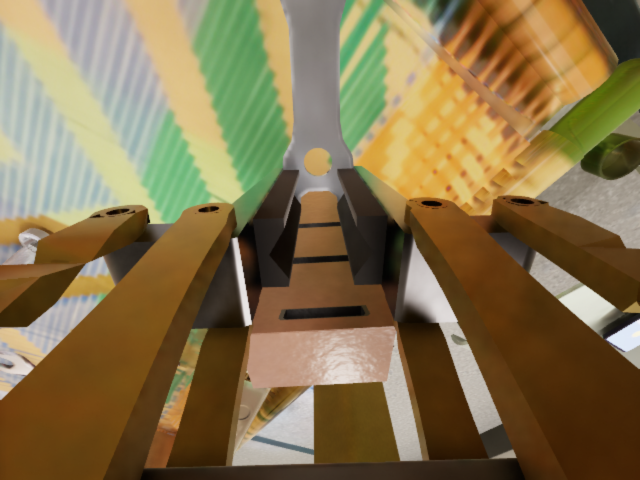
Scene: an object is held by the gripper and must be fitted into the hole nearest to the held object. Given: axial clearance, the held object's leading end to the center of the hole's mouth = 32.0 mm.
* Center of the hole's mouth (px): [321, 259]
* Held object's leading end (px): [319, 210]
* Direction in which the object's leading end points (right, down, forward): [0.03, 0.86, 0.50]
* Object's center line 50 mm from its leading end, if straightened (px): [314, 101]
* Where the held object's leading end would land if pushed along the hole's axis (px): [321, 259]
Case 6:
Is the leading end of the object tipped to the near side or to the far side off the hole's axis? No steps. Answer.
Near side
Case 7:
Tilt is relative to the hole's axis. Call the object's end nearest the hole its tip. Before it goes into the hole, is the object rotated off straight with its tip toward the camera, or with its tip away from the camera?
It's rotated with its tip toward the camera.
